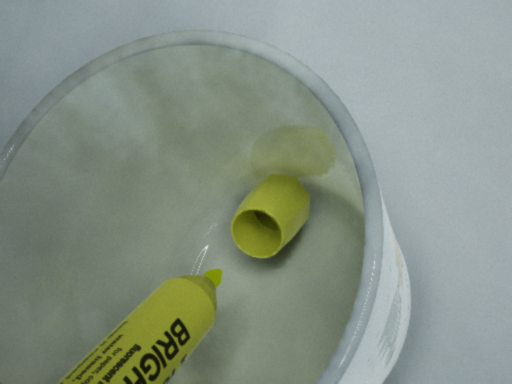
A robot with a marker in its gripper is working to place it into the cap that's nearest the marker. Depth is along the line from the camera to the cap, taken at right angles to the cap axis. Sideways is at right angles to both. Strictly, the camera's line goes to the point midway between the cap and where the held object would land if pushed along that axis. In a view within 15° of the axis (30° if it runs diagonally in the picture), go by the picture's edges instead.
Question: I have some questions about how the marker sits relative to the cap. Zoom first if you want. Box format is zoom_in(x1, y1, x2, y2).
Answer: zoom_in(130, 170, 300, 340)
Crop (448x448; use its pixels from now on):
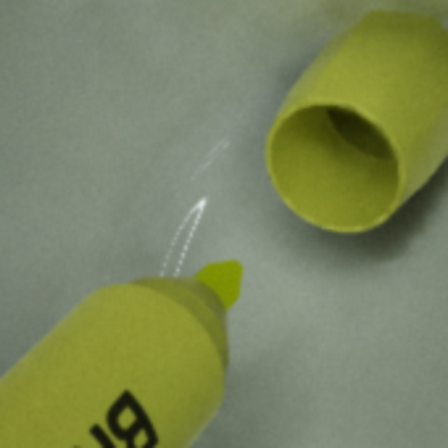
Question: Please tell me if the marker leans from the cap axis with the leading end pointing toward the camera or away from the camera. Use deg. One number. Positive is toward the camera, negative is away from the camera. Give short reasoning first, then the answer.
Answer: If it were straight, the marker would be seen about 38° from end-on
It's seen about 41° from end-on
Its rear end leans 41 - 38 = 3° away from the camera, so its leading end points toward the camera
=> 3
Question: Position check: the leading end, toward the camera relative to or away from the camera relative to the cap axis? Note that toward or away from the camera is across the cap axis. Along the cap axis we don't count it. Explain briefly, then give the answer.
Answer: Leading end at [228, 272], cap at [334, 166]
Gap along the axis ≈ 21.2 mm
Pushed straight in, it lands at [305, 176]
Its miss has a component of 25.4 px away from the camera
Scale that way ≈ 7.72 px/mm
Offset = 25.4 / 7.72 = 3.3 mm
=> away
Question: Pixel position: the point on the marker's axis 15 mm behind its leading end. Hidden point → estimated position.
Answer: [154, 352]
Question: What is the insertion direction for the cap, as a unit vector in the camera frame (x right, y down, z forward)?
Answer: [0.34, -0.39, 0.85]
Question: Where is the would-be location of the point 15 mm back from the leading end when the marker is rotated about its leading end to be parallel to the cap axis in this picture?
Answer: [163, 353]
